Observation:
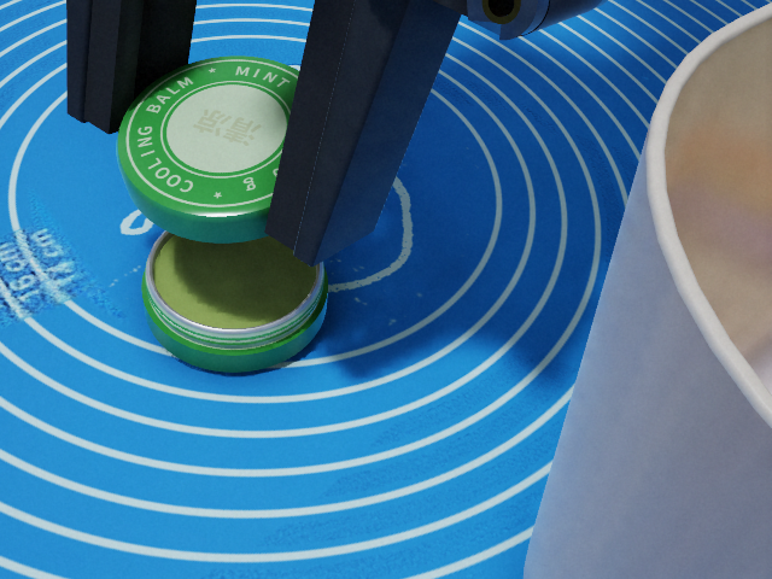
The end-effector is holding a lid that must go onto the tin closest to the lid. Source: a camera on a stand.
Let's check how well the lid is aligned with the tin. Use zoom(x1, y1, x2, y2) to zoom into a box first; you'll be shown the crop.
zoom(0, 0, 470, 470)
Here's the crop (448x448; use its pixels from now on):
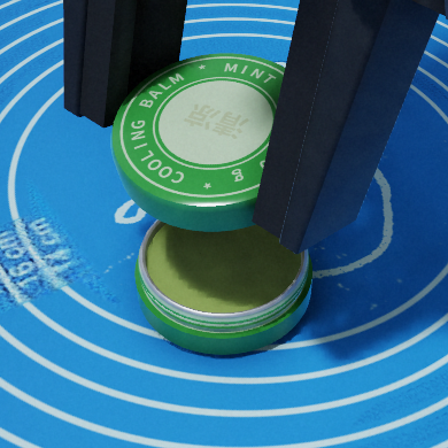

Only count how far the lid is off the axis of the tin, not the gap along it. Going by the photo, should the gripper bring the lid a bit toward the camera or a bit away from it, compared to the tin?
A bit toward the camera, 5.2 mm.

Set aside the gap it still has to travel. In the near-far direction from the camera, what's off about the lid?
It's too far from the camera.

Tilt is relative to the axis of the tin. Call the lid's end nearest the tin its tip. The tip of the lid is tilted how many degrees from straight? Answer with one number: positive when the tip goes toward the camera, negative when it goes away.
-7°

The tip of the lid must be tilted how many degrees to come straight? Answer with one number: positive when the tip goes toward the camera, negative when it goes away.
+7°

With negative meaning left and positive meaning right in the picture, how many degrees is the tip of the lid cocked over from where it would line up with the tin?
7°

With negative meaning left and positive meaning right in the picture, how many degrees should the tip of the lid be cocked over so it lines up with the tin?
-7°

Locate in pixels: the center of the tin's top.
(224, 251)

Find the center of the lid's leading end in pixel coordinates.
(222, 149)

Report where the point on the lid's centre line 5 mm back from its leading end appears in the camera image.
(218, 133)

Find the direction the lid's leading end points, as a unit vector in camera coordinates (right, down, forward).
[0.00, 0.55, 0.83]

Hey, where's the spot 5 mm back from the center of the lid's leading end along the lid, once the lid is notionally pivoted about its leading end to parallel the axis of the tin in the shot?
(221, 131)

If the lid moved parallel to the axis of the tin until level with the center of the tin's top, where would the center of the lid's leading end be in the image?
(224, 235)
